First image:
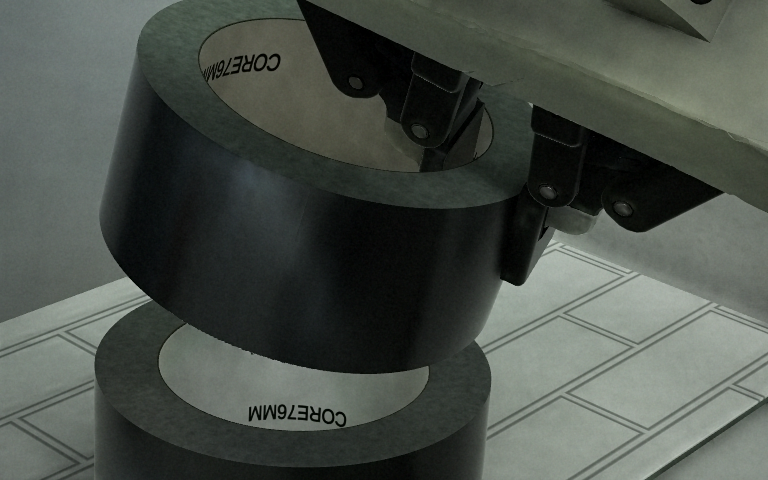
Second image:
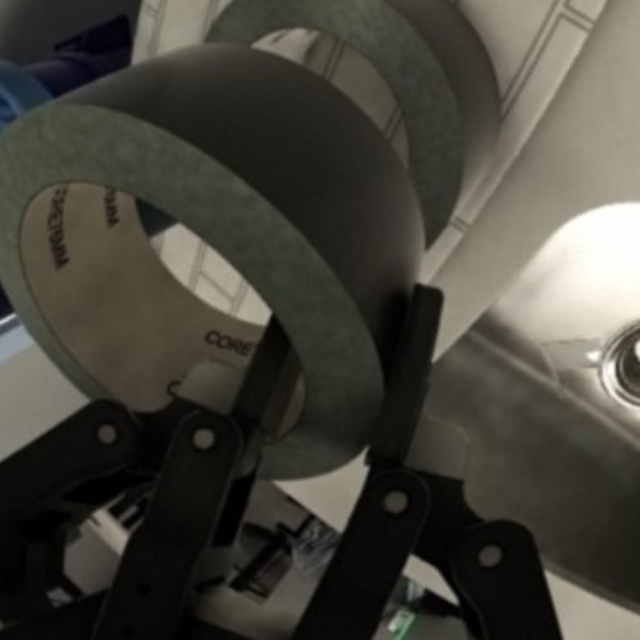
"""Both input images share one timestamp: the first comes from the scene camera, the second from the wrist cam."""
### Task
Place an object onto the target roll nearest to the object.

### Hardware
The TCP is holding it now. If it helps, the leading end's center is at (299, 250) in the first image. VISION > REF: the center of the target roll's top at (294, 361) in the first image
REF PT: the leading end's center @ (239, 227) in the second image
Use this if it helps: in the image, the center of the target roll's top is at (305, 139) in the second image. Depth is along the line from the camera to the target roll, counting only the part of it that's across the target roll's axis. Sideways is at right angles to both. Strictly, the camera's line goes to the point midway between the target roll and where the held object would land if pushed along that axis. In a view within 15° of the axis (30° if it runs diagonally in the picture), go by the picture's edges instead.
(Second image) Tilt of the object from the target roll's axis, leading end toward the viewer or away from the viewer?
Away
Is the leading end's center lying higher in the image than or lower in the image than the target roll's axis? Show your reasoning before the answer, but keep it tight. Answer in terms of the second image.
Leading end at (239, 227), target roll at (305, 139)
Gap along the axis ≈ 41.5 mm
Pushed straight on, it lands at (316, 176)
Its miss has a component of 37.8 px toward the bottom of the picture
Scale that way ≈ 2.85 px/mm
Offset = 37.8 / 2.85 = 13.3 mm
Final answer: Lower
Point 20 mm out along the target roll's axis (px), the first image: (297, 298)
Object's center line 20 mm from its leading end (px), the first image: (318, 187)
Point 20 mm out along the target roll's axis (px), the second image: (270, 158)
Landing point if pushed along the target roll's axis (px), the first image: (292, 385)
